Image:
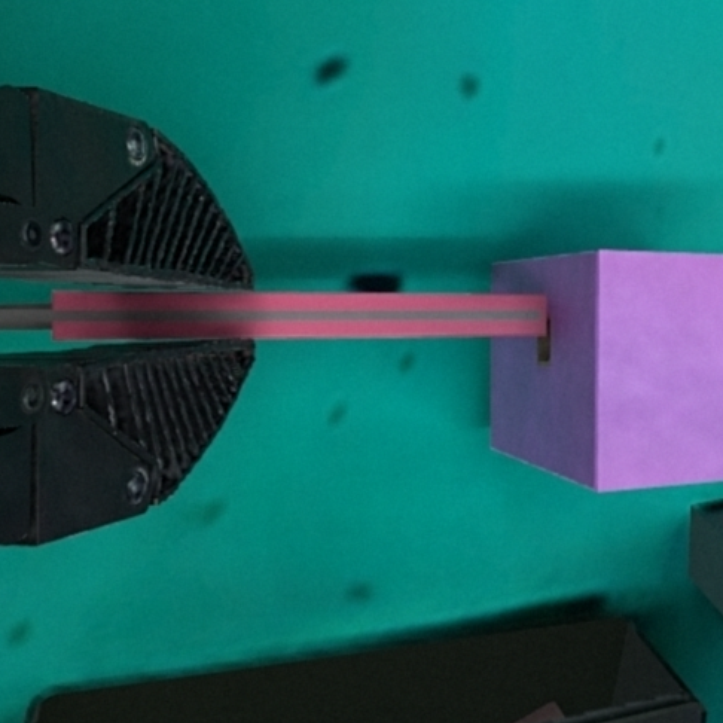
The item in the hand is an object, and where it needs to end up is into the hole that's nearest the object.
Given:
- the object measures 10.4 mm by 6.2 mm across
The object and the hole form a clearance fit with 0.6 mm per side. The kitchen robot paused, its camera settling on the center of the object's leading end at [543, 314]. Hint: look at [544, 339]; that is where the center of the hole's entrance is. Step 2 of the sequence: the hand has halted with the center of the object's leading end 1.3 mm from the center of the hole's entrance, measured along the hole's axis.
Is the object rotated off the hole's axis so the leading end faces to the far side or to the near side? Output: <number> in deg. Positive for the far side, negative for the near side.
-3
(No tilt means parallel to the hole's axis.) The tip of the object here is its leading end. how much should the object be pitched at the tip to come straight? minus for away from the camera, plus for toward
-3°
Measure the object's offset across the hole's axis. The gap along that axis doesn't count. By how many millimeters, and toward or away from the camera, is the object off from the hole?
2.4 mm toward the camera.
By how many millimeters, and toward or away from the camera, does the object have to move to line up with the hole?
2.4 mm away from the camera.
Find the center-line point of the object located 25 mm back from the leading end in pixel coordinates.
[448, 315]
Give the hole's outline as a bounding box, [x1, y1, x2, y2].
[537, 317, 550, 363]
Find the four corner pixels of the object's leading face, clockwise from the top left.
[539, 294], [547, 294], [547, 335], [538, 334]
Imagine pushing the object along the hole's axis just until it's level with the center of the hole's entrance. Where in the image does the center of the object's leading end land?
[547, 314]
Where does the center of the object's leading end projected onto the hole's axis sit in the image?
[539, 339]
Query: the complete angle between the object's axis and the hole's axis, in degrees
3
